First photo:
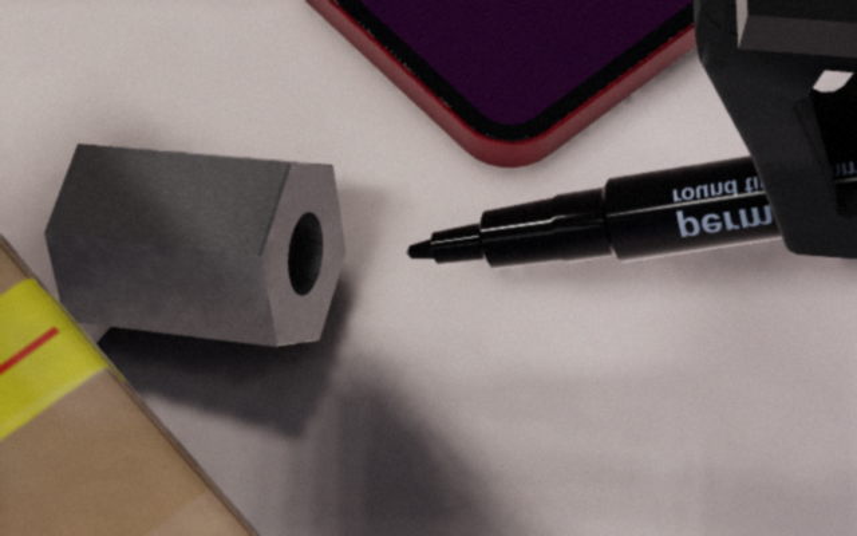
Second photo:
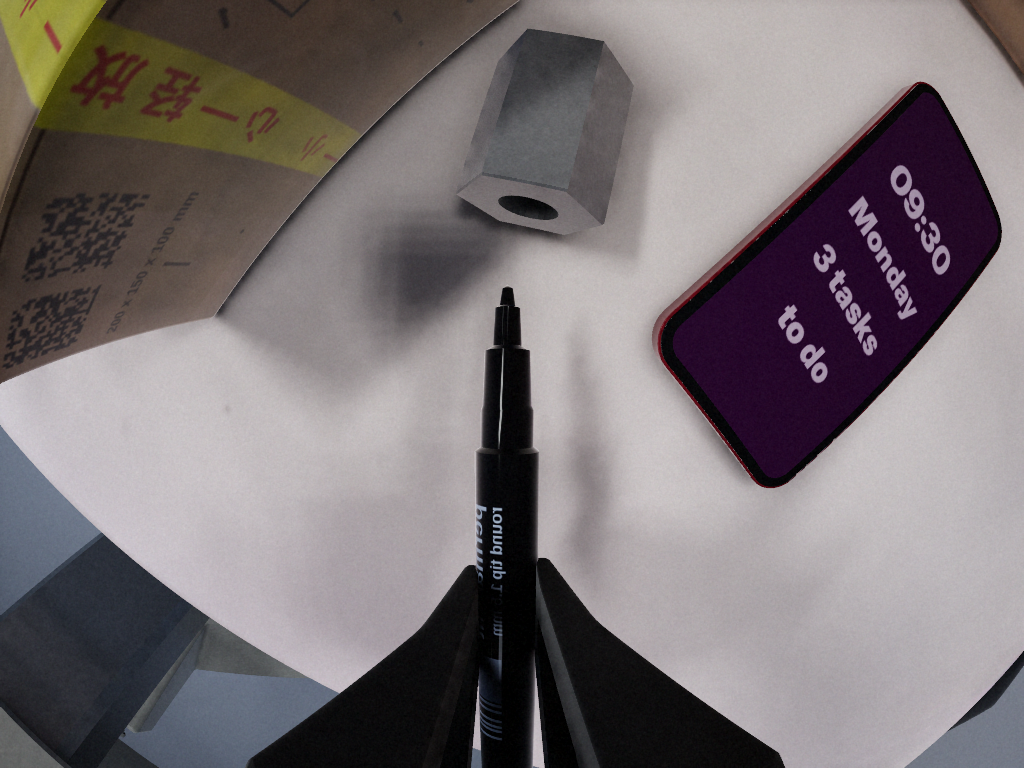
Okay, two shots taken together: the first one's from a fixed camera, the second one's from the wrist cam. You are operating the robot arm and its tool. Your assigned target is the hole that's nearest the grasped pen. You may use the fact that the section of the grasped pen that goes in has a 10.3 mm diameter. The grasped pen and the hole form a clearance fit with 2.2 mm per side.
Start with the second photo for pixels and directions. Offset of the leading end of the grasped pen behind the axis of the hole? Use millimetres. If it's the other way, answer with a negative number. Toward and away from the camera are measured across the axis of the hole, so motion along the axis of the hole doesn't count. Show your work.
The second photo: leading end at [507, 284], hole at [528, 208]
The first photo: leading end at [405, 253], hole at [305, 254]
Let g be the gap along the axis, d the offset away from the second photo's camera, and s the offset to the right in the second photo
s ≈ -0.1 mm
In the second photo it looks 17.7 mm out along the axis: 0.95 g + 0.32 d = 17.7
In the first photo it looks -1.9 mm across the axis (down is positive): 0.57 d - 0.82 s = -1.9
Solving: g = 19.8 mm, d = -3.5 mm
Answer: -3.5

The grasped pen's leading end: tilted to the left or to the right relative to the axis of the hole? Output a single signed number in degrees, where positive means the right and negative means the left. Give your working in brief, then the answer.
Leading end at [507, 284]
50 mm back along its center line: [507, 508]
If it were straight, that would be at [455, 497]
The difference has a component of 52.2 px to the right
At about 4.42 px/mm, that's 52.2 / 4.42 = 11.8 mm
Its tail end leans asin(11.8 / 50) = 14° that way, so its leading end points to the left
Answer: -14

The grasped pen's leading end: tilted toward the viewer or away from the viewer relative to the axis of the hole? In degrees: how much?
away, 5°
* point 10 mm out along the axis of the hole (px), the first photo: [358, 259]
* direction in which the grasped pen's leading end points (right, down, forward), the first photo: [-0.95, 0.15, 0.28]
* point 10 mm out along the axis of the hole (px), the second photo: [517, 246]
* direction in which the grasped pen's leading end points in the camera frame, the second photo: [0.00, -1.00, 0.03]
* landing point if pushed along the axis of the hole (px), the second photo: [528, 203]
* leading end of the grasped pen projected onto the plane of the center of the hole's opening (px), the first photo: [300, 242]
